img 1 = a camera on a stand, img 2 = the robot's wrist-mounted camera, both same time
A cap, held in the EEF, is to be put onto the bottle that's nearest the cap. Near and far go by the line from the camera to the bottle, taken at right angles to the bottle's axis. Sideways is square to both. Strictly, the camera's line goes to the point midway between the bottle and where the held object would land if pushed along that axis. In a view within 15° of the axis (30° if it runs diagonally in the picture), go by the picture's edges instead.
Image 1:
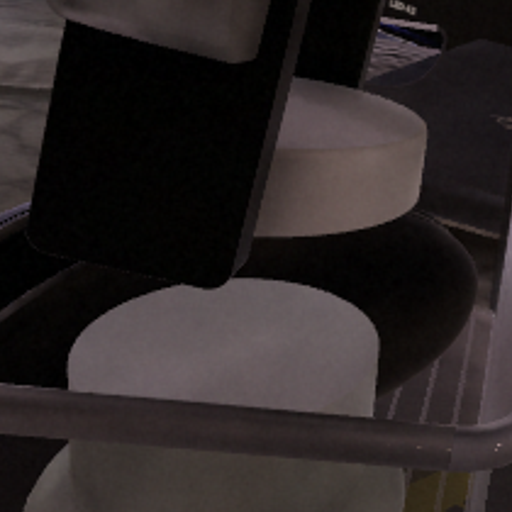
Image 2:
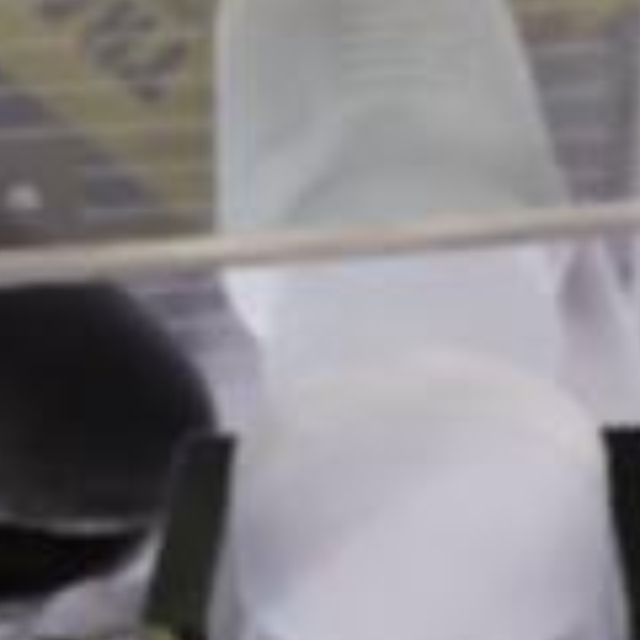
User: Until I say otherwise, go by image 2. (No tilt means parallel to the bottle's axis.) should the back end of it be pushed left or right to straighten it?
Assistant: right
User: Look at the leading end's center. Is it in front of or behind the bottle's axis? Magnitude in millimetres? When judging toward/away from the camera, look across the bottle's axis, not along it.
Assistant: 0.0 mm
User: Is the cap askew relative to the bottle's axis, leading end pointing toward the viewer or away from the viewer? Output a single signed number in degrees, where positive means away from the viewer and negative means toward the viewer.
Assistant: 1
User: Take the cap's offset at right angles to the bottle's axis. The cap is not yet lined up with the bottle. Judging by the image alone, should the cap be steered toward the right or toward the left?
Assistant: Toward the right
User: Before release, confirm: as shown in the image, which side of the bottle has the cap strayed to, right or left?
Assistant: Left
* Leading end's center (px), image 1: [248, 178]
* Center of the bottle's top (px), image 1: [234, 342]
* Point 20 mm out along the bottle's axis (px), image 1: [242, 217]
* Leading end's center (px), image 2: [419, 493]
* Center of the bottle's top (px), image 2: [414, 360]
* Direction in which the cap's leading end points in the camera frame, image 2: [-0.02, -0.42, 0.91]
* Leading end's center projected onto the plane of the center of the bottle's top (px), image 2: [399, 362]
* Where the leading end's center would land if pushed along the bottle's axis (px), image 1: [237, 336]
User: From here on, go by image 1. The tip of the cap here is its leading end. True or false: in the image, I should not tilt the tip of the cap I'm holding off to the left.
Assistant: True
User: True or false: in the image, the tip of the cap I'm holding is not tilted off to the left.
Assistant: False
